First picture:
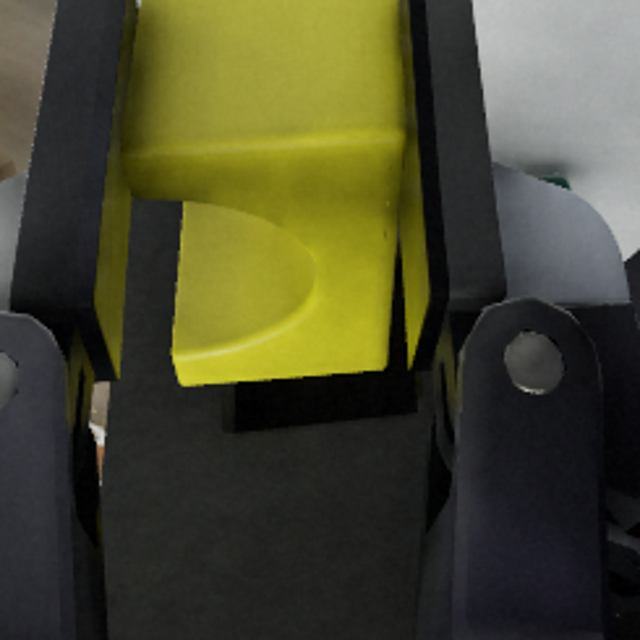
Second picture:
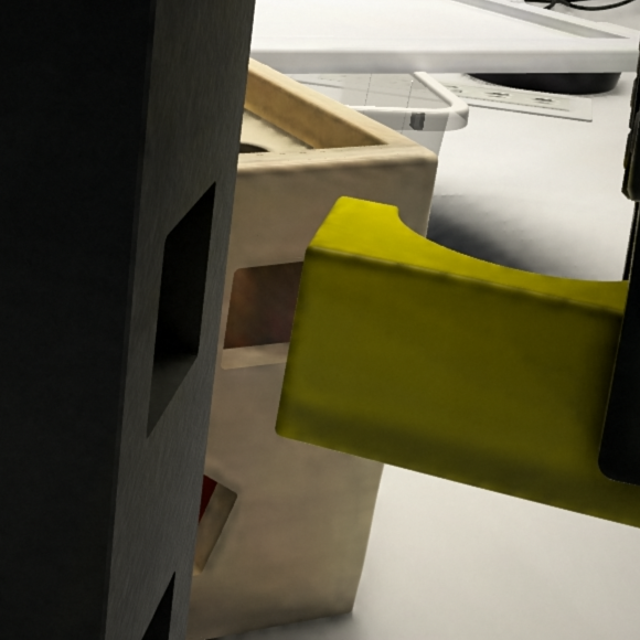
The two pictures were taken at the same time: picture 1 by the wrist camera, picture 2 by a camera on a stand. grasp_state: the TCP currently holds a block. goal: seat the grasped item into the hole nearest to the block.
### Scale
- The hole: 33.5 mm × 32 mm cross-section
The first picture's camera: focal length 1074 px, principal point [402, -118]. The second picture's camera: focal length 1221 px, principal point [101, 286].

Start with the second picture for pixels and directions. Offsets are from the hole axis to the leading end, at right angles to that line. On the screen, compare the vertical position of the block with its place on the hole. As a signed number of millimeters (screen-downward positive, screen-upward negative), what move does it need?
+3 mm
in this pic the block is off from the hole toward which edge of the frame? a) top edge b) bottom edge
a
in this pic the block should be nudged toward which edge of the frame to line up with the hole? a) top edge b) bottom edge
b
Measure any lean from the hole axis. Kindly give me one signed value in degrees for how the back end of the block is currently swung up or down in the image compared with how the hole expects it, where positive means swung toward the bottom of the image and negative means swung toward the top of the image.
+1.9°
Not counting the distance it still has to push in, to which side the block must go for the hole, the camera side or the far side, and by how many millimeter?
To the camera side, 4 mm.
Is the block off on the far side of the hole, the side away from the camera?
Yes
